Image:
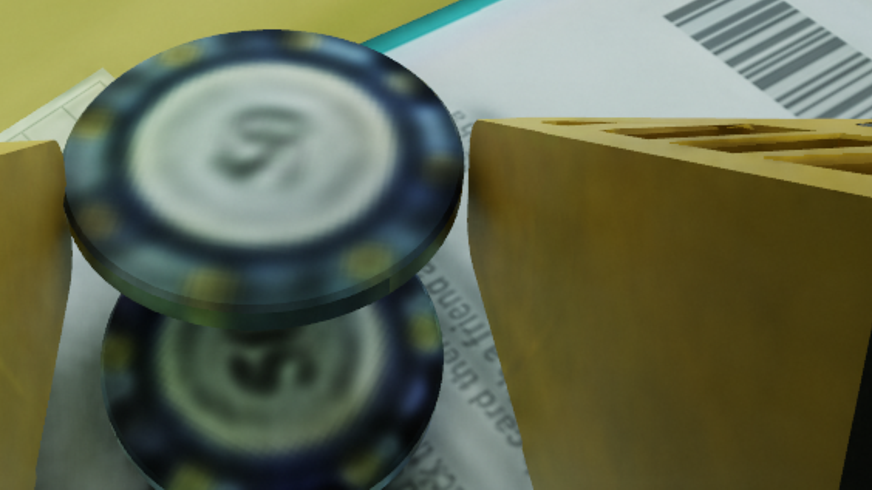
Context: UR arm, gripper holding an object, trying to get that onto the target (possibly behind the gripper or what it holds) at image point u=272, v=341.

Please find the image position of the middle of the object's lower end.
(264, 169)
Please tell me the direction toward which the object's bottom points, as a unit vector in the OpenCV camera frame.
[0.01, 0.79, 0.61]
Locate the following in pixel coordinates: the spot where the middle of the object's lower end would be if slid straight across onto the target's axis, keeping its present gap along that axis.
(260, 202)
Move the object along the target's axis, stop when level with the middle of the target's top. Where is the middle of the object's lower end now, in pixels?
(274, 310)
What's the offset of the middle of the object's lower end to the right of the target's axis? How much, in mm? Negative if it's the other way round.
1
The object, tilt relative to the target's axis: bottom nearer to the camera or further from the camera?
nearer
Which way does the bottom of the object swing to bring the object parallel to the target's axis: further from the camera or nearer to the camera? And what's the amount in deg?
further, 7 deg
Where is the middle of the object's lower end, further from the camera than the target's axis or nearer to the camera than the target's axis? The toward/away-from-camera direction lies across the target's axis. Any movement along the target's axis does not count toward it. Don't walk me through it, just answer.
further
